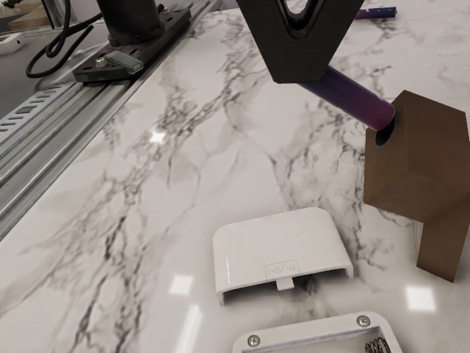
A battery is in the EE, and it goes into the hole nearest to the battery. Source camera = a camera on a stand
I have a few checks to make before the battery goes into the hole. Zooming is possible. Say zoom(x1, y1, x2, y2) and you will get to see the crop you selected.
zoom(280, 30, 440, 190)
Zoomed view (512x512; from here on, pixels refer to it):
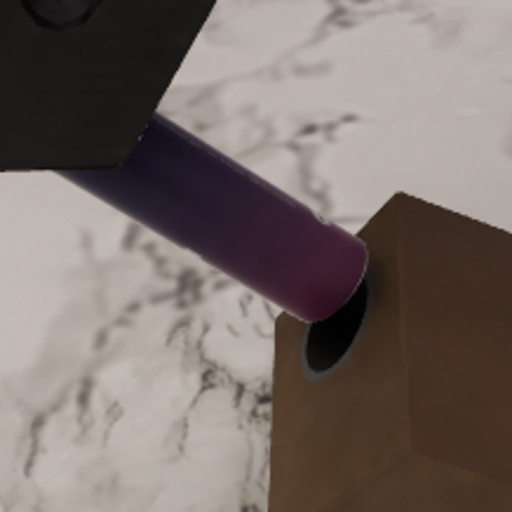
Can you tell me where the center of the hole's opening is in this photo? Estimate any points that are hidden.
[335, 322]
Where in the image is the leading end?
[335, 283]
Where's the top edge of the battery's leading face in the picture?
[362, 241]
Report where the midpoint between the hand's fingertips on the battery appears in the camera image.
[51, 126]
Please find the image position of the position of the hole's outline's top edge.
[358, 272]
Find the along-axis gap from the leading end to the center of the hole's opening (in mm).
3.2 mm
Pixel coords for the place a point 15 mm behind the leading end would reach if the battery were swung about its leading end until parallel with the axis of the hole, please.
[209, 237]
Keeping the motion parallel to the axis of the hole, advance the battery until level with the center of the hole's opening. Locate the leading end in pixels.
[362, 293]
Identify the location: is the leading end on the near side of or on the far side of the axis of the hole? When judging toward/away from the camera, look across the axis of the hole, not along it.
near side
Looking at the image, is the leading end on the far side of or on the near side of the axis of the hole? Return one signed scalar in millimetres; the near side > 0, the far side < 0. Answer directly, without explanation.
2.9
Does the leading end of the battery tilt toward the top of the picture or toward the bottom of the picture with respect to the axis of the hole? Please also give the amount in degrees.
down, 9.9°
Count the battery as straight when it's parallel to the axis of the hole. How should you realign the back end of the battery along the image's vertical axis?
Tilt it down
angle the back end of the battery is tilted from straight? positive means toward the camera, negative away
+6.0°
